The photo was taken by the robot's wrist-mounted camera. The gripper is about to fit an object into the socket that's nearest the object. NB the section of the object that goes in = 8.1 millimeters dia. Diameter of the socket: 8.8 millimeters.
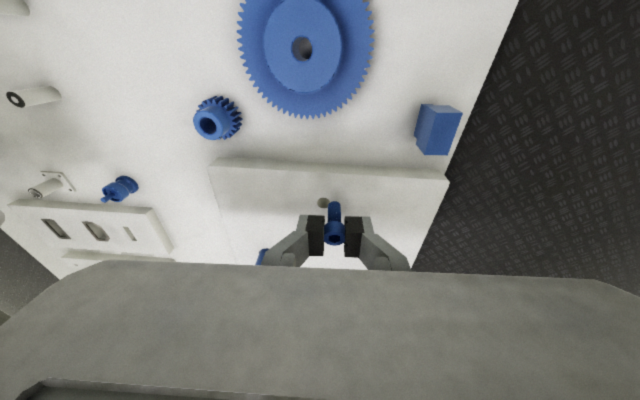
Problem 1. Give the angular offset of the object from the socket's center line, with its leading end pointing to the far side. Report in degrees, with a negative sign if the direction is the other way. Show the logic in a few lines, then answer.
If it were straight, the object would be seen about 37° from end-on
It's seen about 42° from end-on
Its rear end leans 42 - 37 = 5° to the far side, so its leading end points to the near side
=> -5

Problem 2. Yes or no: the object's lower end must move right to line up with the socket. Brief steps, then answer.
Leading end at (334, 205), socket at (323, 203)
Gap along the axis ≈ 4.8 mm
Pushed straight in, it lands at (334, 201)
Its miss has a component of 10.6 px right
Scale that way ≈ 1.49 px/mm
Offset = 10.6 / 1.49 = 7.1 mm
=> no

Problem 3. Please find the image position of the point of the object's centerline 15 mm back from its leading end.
(334, 222)

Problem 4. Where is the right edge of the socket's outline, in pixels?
(330, 203)

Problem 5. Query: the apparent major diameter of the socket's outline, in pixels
13

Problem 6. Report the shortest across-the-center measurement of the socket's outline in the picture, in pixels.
10

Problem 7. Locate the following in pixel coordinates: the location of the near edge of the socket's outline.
(323, 197)

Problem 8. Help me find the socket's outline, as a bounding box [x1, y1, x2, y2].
[317, 197, 330, 208]

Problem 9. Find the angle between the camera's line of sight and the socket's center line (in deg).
37

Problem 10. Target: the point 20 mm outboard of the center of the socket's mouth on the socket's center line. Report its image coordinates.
(321, 223)

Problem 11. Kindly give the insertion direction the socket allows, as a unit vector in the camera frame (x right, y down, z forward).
[0.06, -0.59, 0.81]

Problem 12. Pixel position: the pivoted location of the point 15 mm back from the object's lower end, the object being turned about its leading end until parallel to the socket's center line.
(334, 220)
